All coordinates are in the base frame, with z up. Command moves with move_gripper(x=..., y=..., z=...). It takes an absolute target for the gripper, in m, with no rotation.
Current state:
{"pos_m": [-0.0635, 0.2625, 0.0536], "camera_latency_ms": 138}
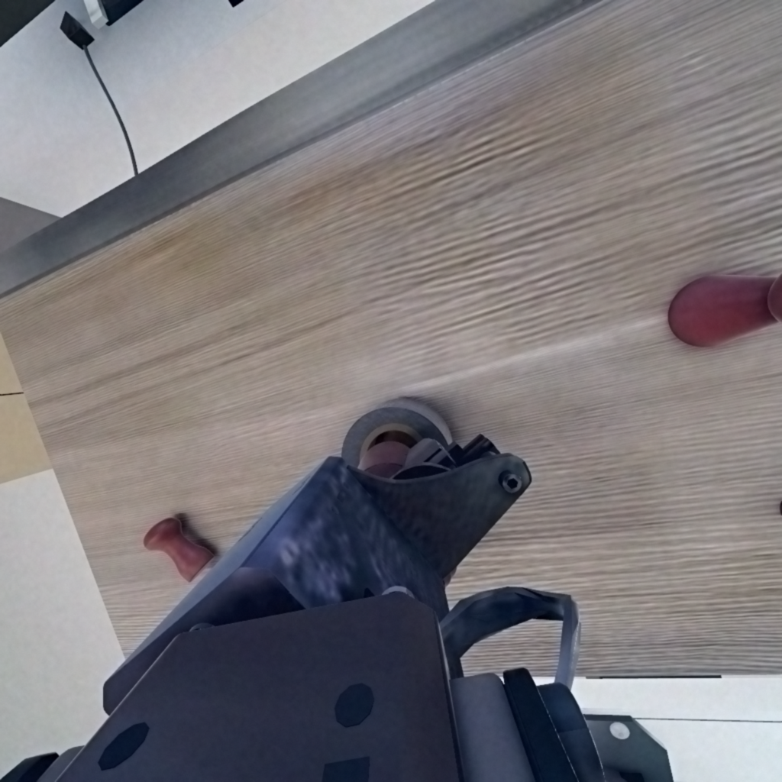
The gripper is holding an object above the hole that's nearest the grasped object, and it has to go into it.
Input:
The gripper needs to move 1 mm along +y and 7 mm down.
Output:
move_gripper(x=-0.0635, y=0.2635, z=0.0466)
